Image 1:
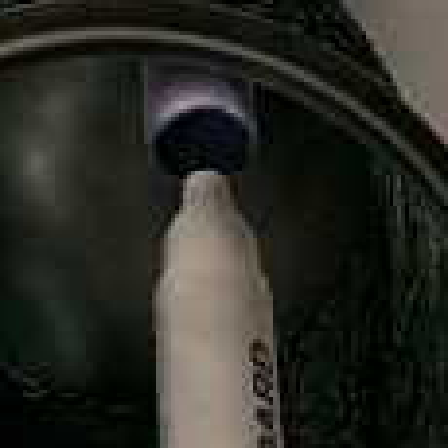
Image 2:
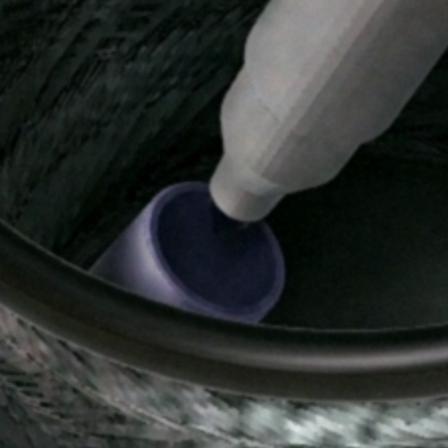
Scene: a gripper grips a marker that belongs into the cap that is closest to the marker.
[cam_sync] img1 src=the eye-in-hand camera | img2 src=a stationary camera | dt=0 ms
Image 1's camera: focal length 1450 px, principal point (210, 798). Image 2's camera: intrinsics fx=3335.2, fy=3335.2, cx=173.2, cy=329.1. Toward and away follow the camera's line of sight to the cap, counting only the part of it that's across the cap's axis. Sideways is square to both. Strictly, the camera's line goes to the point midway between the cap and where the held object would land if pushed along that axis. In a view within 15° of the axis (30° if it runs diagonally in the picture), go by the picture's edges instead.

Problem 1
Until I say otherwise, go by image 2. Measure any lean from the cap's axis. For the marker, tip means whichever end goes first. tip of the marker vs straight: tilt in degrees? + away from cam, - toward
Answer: +7°
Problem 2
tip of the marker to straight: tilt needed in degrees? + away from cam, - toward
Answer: -7°
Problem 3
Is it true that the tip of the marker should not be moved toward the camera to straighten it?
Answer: No
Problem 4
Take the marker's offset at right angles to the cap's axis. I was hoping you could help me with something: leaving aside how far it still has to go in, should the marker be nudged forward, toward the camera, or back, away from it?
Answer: back
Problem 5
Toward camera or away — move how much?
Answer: 1.2 mm away from the camera.
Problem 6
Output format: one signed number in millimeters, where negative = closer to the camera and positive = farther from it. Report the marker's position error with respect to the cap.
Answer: -1.2
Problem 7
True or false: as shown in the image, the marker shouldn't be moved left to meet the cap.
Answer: True
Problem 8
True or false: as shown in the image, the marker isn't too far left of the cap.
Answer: False
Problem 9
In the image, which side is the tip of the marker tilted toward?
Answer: Right
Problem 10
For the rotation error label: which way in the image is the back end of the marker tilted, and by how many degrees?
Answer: Left, 6°
